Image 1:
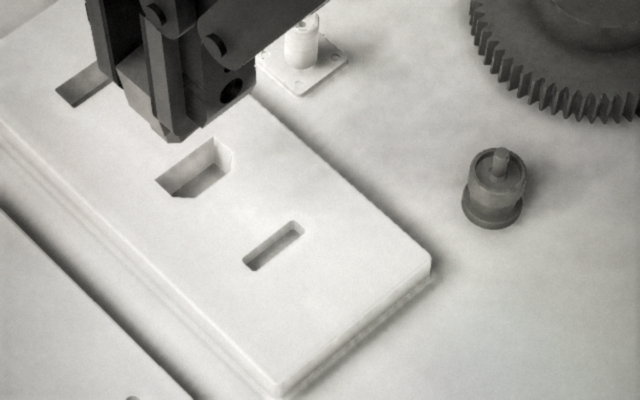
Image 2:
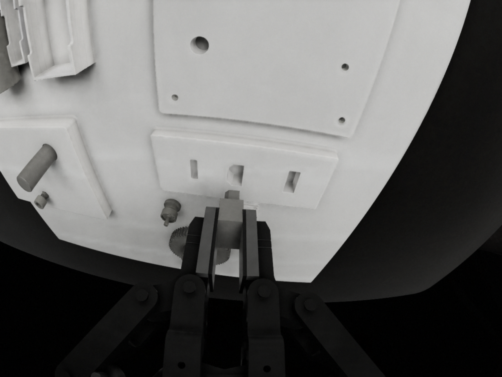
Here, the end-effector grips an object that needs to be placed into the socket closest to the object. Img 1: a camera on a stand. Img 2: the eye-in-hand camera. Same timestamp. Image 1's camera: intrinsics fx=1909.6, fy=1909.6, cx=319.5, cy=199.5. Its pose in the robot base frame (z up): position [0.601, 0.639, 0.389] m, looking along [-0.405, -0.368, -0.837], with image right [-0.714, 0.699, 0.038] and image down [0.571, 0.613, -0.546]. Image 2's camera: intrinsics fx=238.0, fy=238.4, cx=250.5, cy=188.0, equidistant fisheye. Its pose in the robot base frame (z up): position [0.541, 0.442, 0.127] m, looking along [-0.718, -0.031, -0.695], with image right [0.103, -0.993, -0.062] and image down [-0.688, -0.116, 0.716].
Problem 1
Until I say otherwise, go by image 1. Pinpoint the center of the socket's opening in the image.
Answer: (198, 170)
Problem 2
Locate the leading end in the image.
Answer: (189, 115)
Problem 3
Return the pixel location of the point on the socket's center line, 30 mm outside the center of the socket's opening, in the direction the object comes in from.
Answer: (196, 95)
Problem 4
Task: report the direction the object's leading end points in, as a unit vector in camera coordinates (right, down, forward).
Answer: [0.11, 0.49, 0.86]
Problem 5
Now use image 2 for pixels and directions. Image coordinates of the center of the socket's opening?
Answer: (235, 175)
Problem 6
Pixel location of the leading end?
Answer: (231, 201)
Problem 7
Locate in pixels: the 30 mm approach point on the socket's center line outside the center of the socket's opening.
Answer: (229, 212)
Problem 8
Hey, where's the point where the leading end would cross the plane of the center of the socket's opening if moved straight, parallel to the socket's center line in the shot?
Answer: (235, 173)
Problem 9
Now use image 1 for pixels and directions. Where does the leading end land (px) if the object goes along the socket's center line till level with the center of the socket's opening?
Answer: (191, 173)
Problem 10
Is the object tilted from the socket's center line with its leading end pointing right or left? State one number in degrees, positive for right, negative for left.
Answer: 9
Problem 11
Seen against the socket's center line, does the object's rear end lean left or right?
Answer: Left
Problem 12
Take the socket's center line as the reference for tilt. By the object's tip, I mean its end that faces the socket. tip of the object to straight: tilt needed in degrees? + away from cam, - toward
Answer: -3°
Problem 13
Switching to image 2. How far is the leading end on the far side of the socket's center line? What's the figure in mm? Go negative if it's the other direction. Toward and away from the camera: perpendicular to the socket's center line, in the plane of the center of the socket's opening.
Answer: -2
